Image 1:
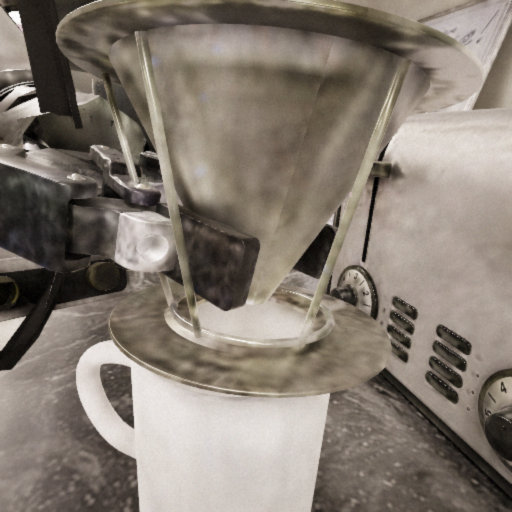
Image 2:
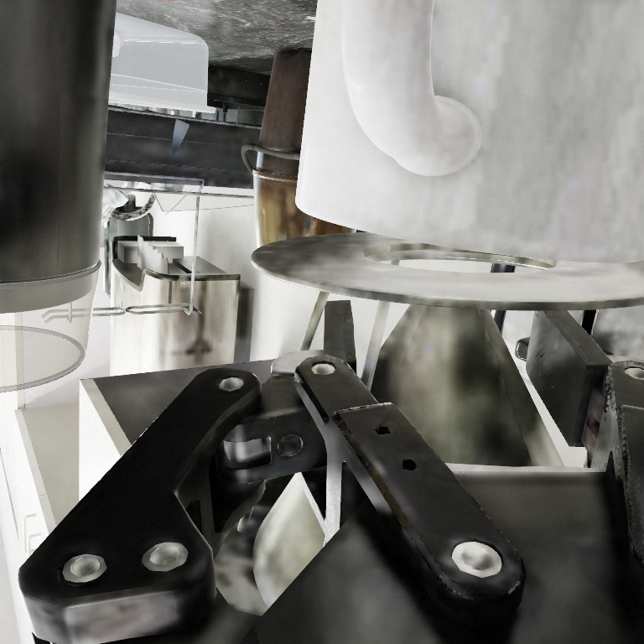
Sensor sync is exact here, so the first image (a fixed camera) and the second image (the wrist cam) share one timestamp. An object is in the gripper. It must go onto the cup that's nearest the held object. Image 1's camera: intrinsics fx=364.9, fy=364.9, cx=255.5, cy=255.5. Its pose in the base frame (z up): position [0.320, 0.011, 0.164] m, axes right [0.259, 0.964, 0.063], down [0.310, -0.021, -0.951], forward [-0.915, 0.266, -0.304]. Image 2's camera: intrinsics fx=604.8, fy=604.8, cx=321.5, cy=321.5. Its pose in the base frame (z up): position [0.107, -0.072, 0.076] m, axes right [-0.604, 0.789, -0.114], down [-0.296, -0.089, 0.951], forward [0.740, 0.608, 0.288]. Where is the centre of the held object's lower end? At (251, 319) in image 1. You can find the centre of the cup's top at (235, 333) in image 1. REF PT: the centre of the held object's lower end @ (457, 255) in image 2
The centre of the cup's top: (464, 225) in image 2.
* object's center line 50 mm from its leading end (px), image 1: (265, 185)
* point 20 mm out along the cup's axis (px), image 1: (237, 285)
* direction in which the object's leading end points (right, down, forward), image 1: [-0.10, 0.97, 0.21]
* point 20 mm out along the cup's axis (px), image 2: (449, 309)
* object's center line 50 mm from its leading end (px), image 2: (443, 442)
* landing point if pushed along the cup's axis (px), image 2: (463, 222)
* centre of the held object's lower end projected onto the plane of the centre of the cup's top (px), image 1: (250, 337)
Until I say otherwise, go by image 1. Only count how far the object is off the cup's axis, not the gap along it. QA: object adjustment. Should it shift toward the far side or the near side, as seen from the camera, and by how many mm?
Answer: Far side, 2.9 mm
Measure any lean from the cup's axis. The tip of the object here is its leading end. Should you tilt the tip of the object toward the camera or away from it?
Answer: away
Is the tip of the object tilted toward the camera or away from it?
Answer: toward
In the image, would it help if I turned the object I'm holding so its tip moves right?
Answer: Yes
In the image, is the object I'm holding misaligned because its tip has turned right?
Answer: No
